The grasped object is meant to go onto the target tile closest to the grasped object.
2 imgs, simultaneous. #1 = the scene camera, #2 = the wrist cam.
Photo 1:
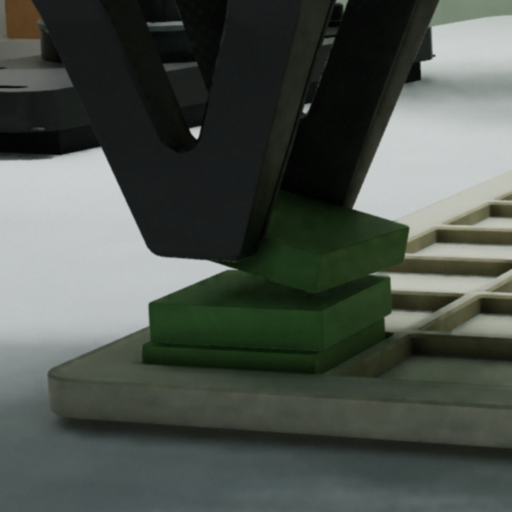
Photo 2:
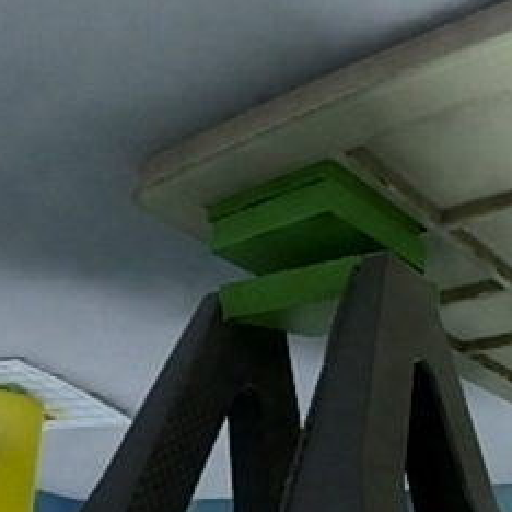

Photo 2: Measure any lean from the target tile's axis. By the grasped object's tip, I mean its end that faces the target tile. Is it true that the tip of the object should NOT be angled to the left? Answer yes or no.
yes

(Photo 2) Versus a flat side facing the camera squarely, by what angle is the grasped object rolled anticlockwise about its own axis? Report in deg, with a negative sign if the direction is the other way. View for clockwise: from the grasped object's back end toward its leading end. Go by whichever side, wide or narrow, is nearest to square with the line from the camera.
31.6

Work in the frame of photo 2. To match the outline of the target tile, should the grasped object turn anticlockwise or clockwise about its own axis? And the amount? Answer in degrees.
anticlockwise, 7.0 deg

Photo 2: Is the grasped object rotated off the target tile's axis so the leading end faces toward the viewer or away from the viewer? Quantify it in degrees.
toward, 10.1 deg

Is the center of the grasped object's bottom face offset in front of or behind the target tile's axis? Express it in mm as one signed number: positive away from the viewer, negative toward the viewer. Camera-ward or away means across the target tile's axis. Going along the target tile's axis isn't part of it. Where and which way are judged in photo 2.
-1.6

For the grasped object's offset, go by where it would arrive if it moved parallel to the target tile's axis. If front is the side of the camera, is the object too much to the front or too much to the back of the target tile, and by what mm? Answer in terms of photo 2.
Too much to the front, 1.6 mm.

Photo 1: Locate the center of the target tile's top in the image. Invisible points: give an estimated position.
(271, 288)

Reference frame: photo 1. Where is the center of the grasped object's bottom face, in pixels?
(281, 253)

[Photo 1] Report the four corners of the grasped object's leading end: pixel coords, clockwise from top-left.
(153, 243), (251, 216), (405, 263), (314, 294)

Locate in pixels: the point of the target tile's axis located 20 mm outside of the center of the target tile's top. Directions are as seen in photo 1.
(265, 141)

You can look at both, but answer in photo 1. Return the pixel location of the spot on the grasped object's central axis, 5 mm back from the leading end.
(287, 218)

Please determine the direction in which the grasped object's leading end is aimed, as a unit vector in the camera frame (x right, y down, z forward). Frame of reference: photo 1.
[-0.16, 0.95, 0.28]

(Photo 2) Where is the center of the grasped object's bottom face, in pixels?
(331, 284)

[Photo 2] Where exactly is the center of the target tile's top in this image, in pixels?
(317, 262)

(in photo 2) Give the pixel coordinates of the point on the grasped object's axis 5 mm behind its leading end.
(333, 316)

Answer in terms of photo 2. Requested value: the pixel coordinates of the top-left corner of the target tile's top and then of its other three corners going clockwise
(205, 252), (328, 209), (428, 274), (309, 304)

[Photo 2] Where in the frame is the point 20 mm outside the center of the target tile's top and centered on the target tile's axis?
(308, 383)

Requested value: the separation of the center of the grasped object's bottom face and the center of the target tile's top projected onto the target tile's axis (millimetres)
4.3 mm

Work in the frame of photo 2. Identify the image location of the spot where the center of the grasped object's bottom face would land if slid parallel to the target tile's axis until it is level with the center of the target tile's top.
(333, 259)

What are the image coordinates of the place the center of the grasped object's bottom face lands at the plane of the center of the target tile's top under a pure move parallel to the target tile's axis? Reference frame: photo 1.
(282, 284)

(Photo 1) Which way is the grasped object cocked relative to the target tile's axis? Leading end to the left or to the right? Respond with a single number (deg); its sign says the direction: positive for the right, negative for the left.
-10.9

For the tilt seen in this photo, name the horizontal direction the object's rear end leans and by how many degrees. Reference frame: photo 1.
Right, 10.9°
